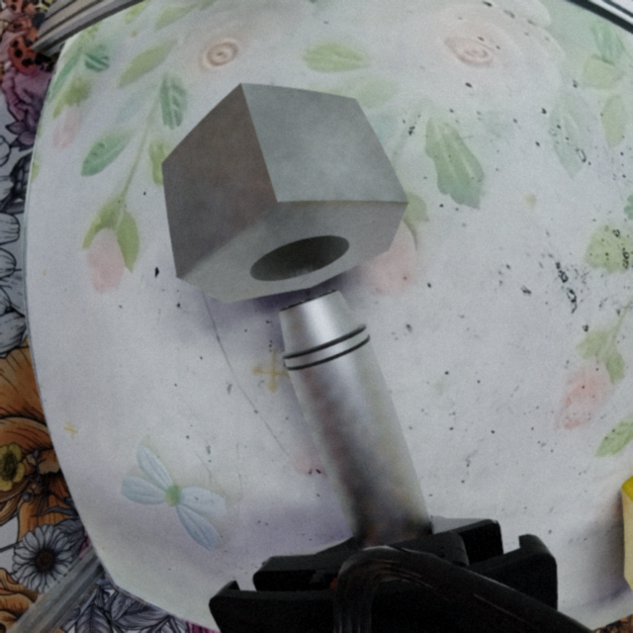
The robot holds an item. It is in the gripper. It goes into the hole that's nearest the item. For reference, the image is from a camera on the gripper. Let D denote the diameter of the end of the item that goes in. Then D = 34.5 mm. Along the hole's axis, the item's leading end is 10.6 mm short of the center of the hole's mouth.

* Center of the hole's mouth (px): (300, 260)
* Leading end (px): (308, 299)
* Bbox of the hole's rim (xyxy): [250, 235, 349, 280]
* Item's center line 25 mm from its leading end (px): (330, 360)
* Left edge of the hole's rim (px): (251, 276)
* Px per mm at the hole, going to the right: 2.9
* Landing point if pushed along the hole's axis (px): (300, 273)
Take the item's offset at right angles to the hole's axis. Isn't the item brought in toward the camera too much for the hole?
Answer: No
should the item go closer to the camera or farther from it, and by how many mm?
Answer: closer to the camera, 15 mm
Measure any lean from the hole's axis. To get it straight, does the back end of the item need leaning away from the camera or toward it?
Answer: Toward the camera
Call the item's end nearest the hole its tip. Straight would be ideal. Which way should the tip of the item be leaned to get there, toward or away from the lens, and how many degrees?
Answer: Away from the lens, 11°
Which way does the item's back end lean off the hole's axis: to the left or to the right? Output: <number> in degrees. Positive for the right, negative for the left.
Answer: 3
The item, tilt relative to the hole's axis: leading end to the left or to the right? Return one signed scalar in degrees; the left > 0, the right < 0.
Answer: 3
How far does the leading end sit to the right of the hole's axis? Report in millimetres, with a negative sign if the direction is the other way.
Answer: -1
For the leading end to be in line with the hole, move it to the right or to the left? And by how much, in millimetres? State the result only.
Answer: Right, 1 mm
